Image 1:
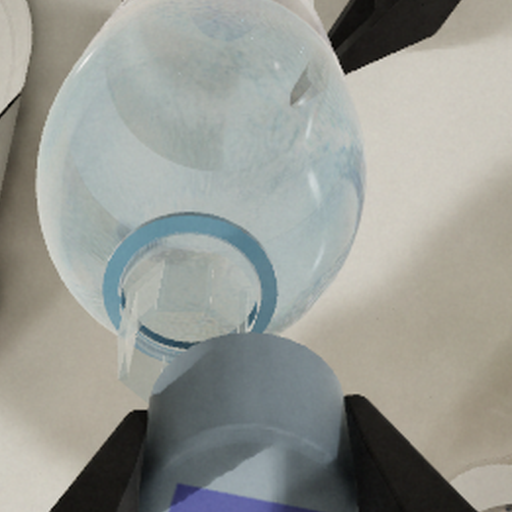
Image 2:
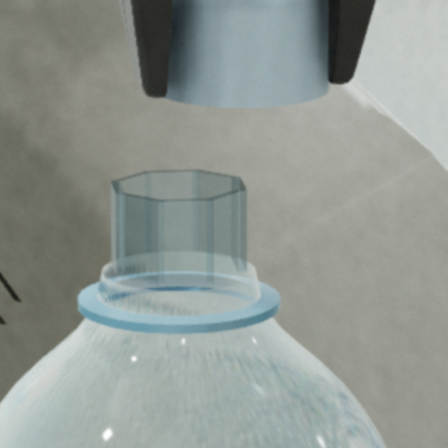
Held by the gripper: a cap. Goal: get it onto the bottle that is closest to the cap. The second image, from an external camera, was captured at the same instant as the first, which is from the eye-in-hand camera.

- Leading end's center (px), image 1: (247, 414)
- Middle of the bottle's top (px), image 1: (182, 359)
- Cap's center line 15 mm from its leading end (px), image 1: (248, 502)
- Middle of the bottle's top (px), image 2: (178, 185)
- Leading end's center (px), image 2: (240, 87)
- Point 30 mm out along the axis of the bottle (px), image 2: (177, 2)
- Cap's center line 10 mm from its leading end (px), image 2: (241, 27)
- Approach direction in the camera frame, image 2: [0.02, 0.96, 0.26]
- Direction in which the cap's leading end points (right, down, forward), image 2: [0.01, 0.96, 0.28]
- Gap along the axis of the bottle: 15 mm
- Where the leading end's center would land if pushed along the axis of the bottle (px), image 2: (240, 179)
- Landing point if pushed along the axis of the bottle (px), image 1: (247, 346)
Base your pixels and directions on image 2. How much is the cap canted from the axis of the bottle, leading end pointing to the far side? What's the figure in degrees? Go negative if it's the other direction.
1
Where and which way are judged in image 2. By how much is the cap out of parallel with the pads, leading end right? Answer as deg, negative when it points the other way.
0
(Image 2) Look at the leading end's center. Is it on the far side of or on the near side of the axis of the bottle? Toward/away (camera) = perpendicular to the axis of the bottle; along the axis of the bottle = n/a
Far side
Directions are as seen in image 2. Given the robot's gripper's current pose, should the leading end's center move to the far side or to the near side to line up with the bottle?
Near side
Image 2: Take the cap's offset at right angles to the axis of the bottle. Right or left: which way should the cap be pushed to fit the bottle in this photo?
It should be pushed to the left.
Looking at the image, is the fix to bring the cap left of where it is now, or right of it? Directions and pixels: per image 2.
The fix is to bring it left.
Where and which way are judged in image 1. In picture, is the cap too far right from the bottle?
Yes
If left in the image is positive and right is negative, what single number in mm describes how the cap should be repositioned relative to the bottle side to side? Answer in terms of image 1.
+10 mm
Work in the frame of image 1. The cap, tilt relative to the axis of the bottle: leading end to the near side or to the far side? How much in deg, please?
Near side, 1°
